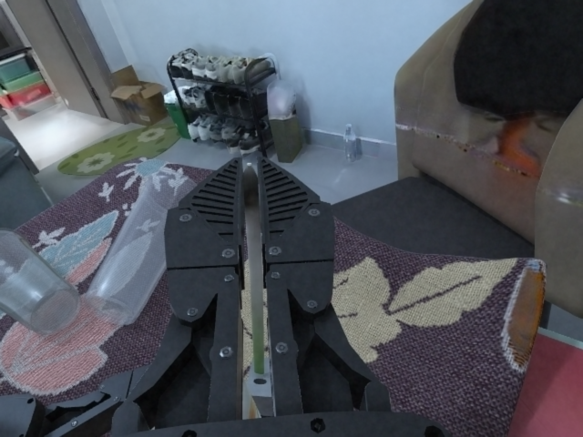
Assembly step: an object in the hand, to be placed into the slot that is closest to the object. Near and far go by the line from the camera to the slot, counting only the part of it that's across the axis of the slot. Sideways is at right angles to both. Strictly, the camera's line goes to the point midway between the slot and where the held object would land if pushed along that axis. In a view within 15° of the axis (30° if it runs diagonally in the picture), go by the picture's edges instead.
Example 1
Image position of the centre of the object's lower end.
(259, 373)
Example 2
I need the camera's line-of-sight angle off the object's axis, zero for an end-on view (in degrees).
28.1°
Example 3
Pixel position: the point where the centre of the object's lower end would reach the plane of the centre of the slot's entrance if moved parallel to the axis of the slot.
(259, 373)
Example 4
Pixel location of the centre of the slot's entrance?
(260, 381)
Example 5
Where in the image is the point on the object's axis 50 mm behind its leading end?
(257, 338)
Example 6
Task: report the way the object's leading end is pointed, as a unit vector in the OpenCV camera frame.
[-0.03, 0.77, 0.63]
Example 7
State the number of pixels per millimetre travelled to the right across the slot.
1.3
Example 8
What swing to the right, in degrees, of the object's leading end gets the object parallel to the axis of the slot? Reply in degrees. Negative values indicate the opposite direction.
10.6
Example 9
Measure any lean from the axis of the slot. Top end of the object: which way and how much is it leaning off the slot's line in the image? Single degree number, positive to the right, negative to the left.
10.6°
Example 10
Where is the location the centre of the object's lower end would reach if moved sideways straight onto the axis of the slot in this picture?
(259, 381)
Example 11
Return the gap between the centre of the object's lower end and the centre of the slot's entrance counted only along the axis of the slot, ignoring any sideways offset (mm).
0.9 mm
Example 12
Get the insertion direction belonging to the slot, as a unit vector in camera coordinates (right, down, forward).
[0.16, 0.75, 0.64]
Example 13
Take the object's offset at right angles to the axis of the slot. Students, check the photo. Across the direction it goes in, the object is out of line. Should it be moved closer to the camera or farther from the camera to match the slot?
Closer
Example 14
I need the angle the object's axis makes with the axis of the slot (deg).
11.3°
